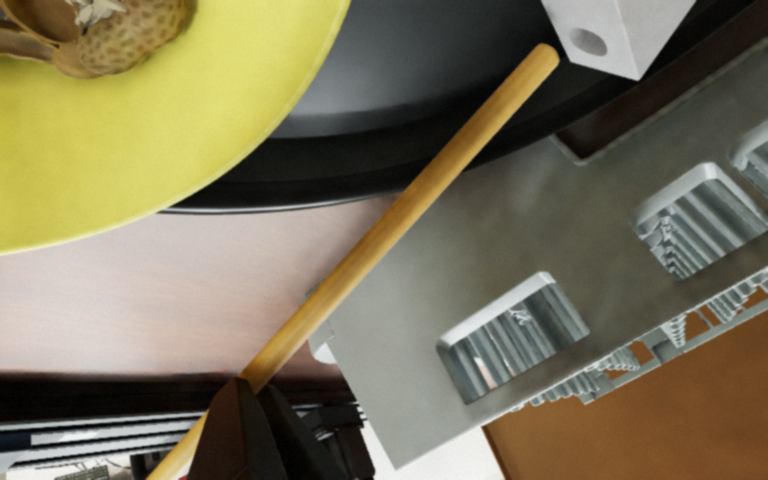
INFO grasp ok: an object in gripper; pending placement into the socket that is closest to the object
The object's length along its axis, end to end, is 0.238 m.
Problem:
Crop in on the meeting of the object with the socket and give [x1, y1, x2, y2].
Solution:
[500, 0, 670, 170]
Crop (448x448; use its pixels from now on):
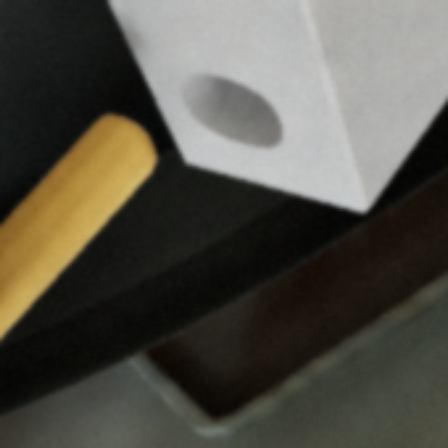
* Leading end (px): (133, 135)
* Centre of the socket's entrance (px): (230, 111)
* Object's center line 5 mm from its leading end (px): (96, 176)
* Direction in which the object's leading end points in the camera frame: [0.67, -0.73, -0.12]
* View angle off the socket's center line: 66°
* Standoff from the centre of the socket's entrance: 6 mm
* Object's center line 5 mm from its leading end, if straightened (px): (103, 181)
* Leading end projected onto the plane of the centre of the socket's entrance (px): (171, 80)

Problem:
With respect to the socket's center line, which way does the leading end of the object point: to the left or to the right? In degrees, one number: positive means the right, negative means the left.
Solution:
9
